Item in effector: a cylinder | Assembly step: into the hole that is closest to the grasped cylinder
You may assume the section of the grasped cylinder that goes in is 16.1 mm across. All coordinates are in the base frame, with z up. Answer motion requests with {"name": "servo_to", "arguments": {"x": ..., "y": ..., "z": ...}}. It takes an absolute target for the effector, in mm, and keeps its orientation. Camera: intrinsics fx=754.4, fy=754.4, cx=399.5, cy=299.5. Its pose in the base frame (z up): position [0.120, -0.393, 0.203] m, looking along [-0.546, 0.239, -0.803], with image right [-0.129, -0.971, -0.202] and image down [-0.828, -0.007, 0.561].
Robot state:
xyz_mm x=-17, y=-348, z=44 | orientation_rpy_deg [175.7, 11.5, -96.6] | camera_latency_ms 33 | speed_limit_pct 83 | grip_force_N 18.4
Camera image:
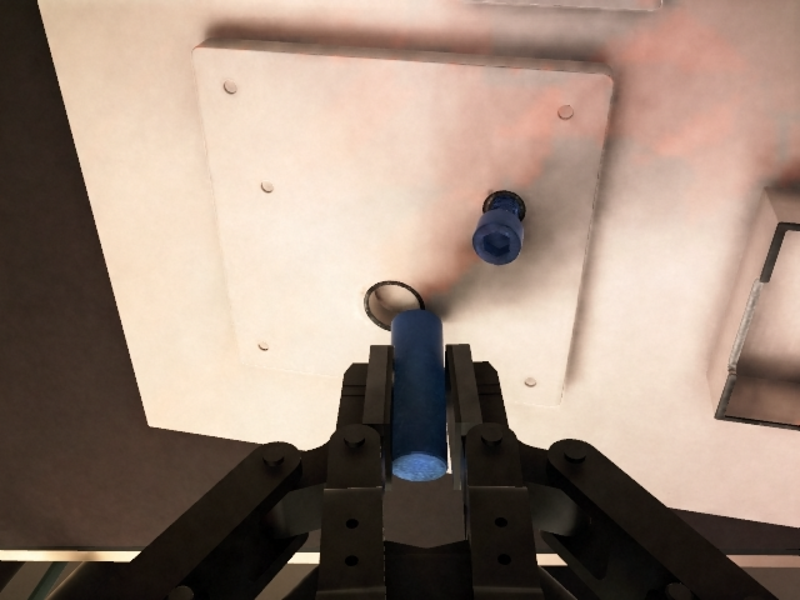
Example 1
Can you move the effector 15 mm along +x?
{"name": "servo_to", "arguments": {"x": -2, "y": -348, "z": 44}}
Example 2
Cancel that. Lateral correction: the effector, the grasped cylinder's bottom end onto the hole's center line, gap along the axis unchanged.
{"name": "servo_to", "arguments": {"x": -14, "y": -340, "z": 44}}
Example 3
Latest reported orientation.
[175.7, 11.5, -96.6]
